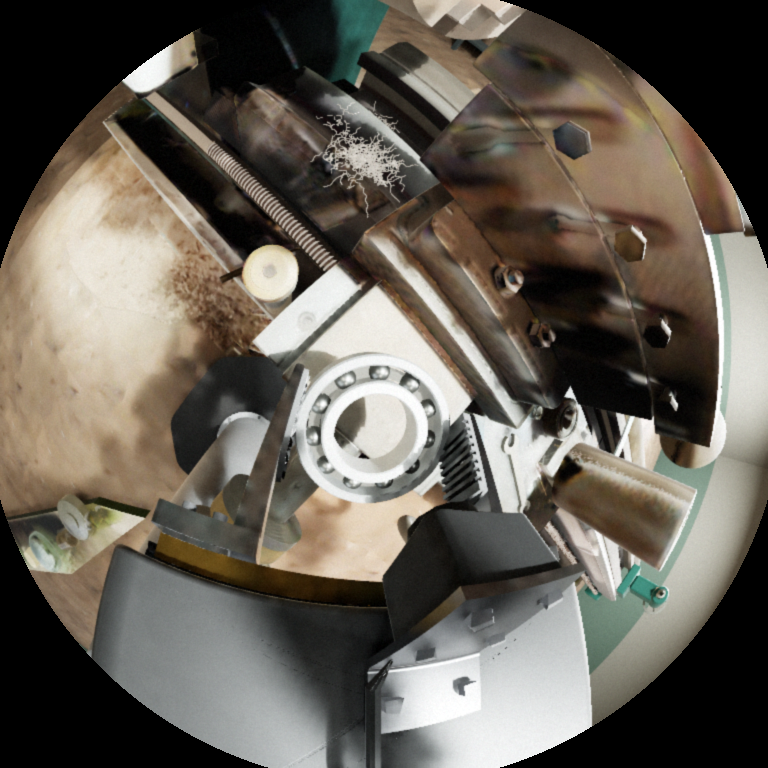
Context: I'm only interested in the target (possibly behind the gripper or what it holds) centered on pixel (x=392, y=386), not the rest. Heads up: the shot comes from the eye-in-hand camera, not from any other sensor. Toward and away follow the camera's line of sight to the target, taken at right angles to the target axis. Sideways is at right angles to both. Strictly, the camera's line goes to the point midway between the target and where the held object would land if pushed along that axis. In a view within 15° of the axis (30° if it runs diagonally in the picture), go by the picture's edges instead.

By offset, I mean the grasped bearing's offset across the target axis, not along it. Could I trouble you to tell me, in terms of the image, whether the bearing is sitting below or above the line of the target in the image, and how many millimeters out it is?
Below, 25.1 mm
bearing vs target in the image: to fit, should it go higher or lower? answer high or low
high
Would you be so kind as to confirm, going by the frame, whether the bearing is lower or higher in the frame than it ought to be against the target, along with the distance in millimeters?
Lower, 25.1 mm
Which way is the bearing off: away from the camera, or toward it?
toward
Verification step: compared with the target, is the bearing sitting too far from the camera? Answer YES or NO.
NO
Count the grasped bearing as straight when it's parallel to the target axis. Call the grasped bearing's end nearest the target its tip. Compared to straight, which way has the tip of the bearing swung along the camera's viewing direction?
Away from the camera
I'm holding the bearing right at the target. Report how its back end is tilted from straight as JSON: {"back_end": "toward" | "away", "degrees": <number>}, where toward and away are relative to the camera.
{"back_end": "toward", "degrees": 3}
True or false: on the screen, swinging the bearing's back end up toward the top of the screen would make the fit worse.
False
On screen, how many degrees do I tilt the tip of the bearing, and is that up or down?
5°, down
